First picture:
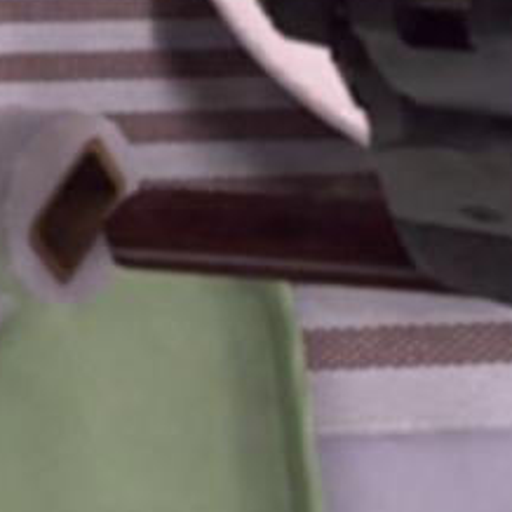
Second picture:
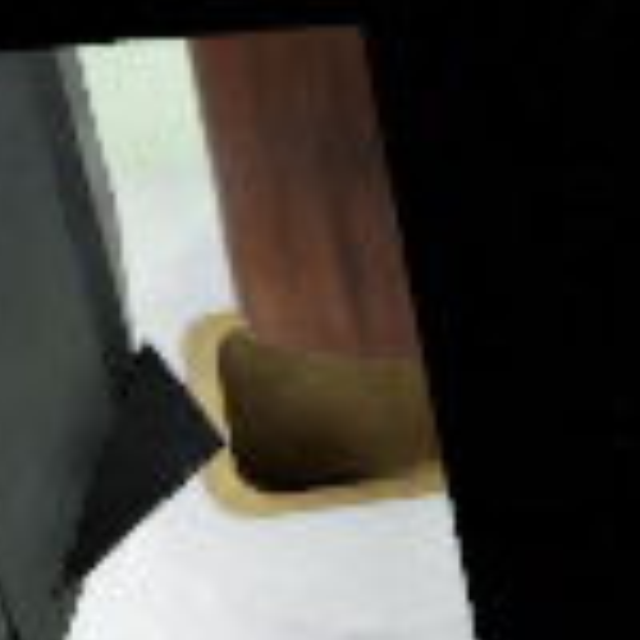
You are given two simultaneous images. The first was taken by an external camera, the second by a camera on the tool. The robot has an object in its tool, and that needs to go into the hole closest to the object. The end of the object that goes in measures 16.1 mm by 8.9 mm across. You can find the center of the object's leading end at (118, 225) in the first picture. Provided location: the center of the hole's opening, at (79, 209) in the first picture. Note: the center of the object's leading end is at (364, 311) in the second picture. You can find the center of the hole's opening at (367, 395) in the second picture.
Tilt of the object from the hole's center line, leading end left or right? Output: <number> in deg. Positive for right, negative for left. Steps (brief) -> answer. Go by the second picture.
Leading end at (364, 311)
30 mm back along its center line: (330, 92)
If it were straight, that would be at (382, 88)
The difference has a component of 51.9 px left
At about 16.6 px/mm, that's 51.9 / 16.6 = 3.1 mm
Its tail end leans asin(3.1 / 30) = 6° that way, so its leading end points right
So: 6
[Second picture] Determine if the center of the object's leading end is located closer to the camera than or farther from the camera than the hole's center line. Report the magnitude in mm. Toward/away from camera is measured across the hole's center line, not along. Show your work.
The second picture: leading end at (364, 311), hole at (367, 395)
The first picture: leading end at (118, 225), hole at (79, 209)
Let g be the gap along the axis, d the offset away from the second picture's camera, and s the offset to the right in the second picture
s ≈ -0.7 mm
In the second picture it looks 5.7 mm out along the axis: 0.43 g + 0.91 d = 5.7
In the first picture it looks 7.4 mm out along the axis: 0.77 g + 0.43 d - 0.47 s = 7.4
Solving: g = 7.7 mm, d = 2.6 mm
So: farther, 2.6 mm
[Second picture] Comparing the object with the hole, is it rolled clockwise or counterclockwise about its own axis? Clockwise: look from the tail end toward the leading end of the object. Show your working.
Across its leading end, its midline runs from (267, 300) to (461, 322)
Matched to the hole, that would run from (267, 328) to (461, 293)
So it's rolled about 19° clockwise
So: clockwise
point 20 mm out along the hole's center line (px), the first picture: (170, 225)
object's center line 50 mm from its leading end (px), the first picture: (398, 248)
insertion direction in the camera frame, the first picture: [-0.79, -0.12, 0.60]
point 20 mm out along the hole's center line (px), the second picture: (379, 264)
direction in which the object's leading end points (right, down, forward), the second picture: [0.13, 0.50, 0.86]
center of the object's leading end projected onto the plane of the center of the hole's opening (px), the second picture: (360, 359)
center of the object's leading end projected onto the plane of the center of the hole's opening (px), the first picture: (86, 219)
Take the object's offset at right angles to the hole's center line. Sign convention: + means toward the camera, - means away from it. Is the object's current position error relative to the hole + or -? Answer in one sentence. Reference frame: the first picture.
The error is -.
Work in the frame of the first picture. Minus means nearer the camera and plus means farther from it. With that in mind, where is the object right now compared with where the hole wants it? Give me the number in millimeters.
+2.4 mm
